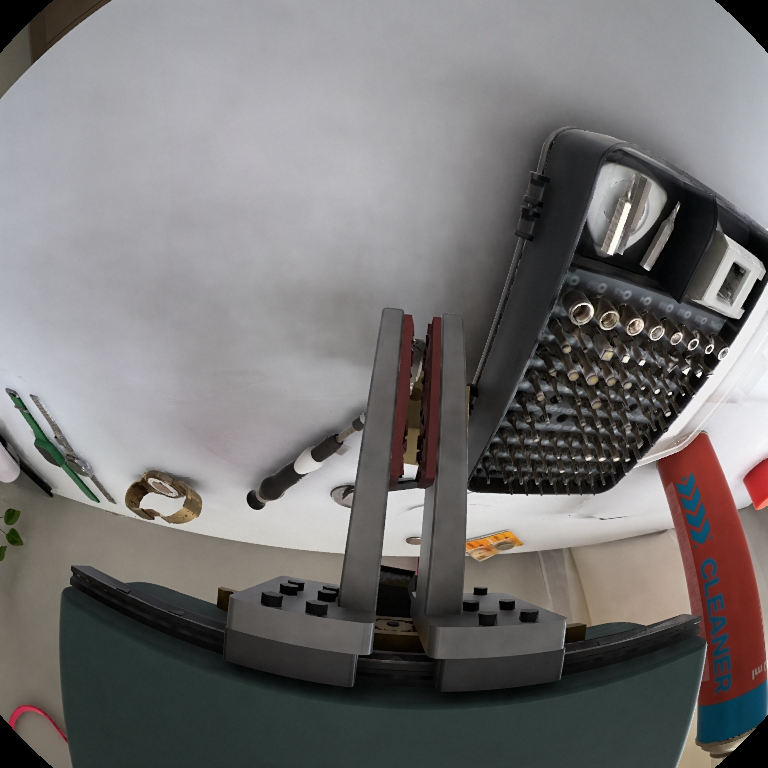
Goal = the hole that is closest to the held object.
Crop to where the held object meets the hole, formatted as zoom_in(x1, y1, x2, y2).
zoom_in(350, 320, 450, 420)
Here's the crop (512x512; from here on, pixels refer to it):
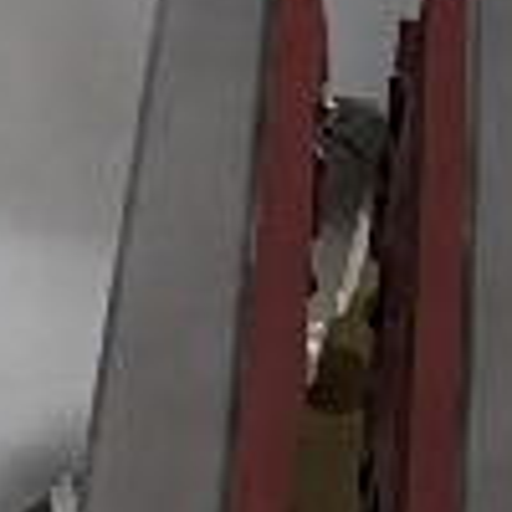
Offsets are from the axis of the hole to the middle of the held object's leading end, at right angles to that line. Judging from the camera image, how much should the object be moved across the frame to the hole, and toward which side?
2.4 mm toward the right
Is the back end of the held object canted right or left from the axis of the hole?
left
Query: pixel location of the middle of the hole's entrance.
[332, 378]
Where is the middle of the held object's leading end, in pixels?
[299, 363]
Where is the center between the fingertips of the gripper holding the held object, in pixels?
[357, 63]
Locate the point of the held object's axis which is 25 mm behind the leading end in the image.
[349, 135]
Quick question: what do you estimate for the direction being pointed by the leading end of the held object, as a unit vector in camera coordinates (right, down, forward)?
[-0.05, 0.50, 0.87]
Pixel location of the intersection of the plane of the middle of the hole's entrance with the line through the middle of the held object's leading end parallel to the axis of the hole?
[296, 373]
